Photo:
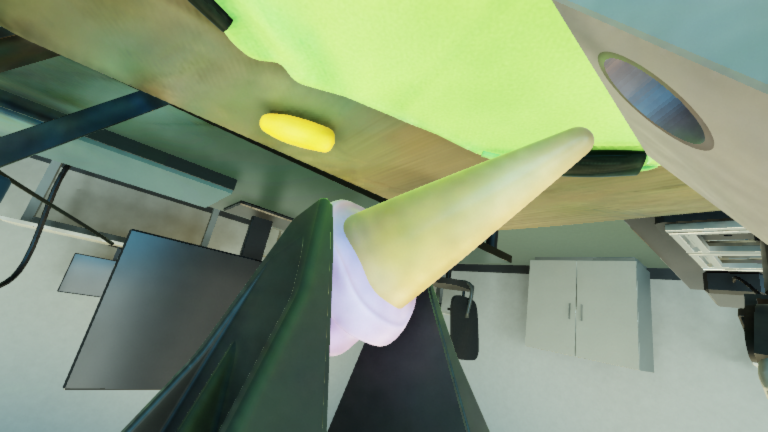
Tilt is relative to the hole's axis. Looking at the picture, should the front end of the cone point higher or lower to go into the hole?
higher
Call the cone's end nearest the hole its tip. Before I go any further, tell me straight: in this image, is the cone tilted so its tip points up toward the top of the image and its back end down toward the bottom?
No
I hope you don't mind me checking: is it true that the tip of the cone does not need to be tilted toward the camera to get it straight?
No
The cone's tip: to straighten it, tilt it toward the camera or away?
Toward, by 5.4°.
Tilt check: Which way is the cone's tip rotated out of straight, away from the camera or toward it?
The tip is rotated 5.4° away from the camera.
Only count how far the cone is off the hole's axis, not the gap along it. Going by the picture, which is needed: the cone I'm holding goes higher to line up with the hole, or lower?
lower
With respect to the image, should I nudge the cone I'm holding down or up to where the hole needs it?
down
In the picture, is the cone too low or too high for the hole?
It's too high in the picture.
